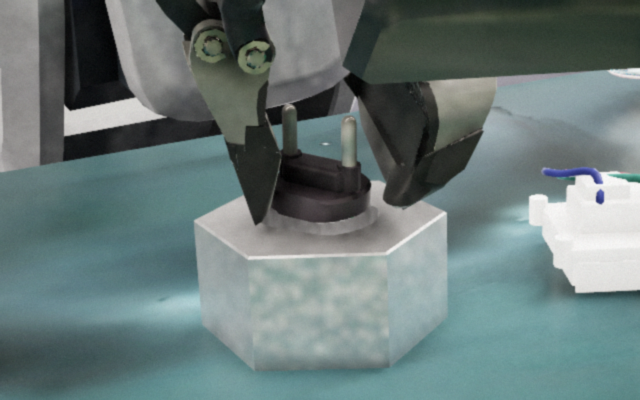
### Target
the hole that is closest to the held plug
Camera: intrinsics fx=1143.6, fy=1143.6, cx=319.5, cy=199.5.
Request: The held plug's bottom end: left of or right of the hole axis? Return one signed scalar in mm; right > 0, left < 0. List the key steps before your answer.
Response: Leading end at (319, 204), hole at (319, 215)
Gap along the axis ≈ 3.3 mm
Pushed straight in, it lands at (320, 215)
Its miss has a component of 0.7 px right
Scale that way ≈ 3.54 px/mm
Offset = 0.7 / 3.54 = 0.2 mm
So: 0.2
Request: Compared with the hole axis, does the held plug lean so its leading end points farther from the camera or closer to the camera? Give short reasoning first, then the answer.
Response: If it were straight, the held plug would be seen about 71° from end-on
It's seen about 66° from end-on
Its back end leans 71 - 66 = 5° closer to the camera, so its leading end points farther from the camera
So: farther
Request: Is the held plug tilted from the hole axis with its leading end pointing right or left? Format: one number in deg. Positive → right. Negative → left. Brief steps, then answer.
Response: Leading end at (319, 204)
20 mm back along its center line: (318, 137)
If it were straight, that would be at (316, 135)
The difference has a component of 1.9 px right
At about 3.63 px/mm, that's 1.9 / 3.63 = 0.5 mm
Its back end leans asin(0.5 / 20) = 1° that way, so its leading end points left
So: -1
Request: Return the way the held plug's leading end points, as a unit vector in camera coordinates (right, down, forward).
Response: [0.01, 0.92, 0.40]
